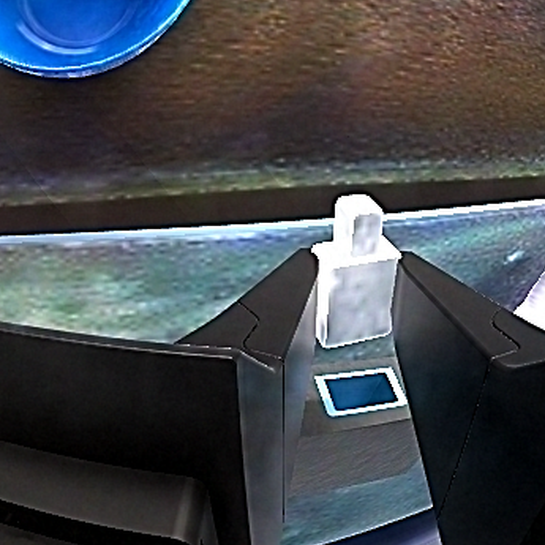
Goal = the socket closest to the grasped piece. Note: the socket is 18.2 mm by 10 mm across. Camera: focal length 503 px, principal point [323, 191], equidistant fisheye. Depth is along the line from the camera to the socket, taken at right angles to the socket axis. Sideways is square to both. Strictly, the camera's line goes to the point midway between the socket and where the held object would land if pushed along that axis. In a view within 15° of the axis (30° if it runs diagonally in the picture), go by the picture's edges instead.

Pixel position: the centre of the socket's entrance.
[362, 391]
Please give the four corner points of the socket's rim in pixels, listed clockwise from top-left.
[323, 379], [385, 371], [399, 401], [335, 411]
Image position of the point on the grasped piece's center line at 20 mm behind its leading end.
[357, 256]
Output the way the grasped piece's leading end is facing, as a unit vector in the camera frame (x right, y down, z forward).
[-0.05, 0.92, 0.39]
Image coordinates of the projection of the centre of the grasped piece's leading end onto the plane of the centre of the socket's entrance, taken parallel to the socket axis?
[326, 382]
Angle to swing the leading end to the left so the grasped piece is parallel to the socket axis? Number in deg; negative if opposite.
+14
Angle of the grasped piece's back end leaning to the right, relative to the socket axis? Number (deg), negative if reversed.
-14
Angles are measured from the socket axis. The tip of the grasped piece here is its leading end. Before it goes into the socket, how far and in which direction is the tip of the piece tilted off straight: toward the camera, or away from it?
4° toward the camera
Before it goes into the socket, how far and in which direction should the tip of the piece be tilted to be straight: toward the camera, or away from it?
4° away from the camera
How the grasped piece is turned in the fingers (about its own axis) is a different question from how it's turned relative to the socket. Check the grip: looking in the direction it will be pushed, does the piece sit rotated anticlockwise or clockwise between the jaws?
It sits rotated anticlockwise between the jaws.
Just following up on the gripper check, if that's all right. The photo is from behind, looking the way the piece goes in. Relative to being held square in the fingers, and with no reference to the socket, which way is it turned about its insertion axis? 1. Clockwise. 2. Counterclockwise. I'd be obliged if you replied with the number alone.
2
